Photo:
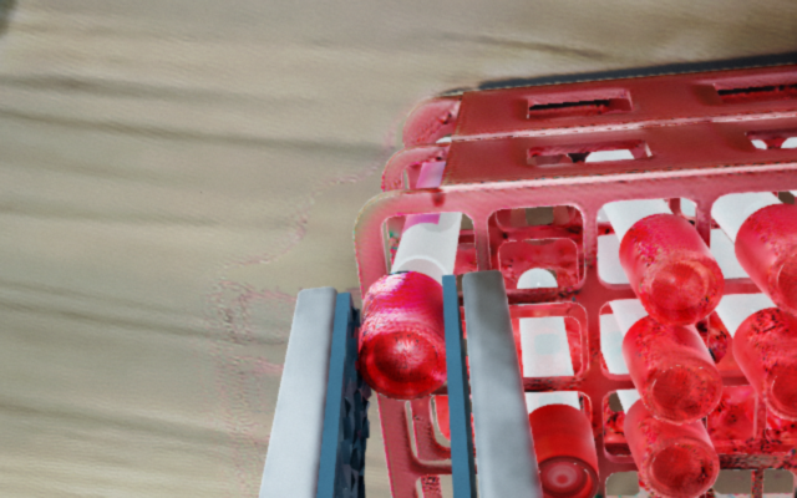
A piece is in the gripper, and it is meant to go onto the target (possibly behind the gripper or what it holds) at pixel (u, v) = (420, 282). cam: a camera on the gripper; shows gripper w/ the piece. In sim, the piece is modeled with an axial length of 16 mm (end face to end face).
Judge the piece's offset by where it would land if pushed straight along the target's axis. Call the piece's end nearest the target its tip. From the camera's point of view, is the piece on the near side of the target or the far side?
The near side.

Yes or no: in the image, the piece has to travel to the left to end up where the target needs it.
No

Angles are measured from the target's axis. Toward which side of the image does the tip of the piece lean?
Left

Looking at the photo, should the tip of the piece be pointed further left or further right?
It should be pointed further right.
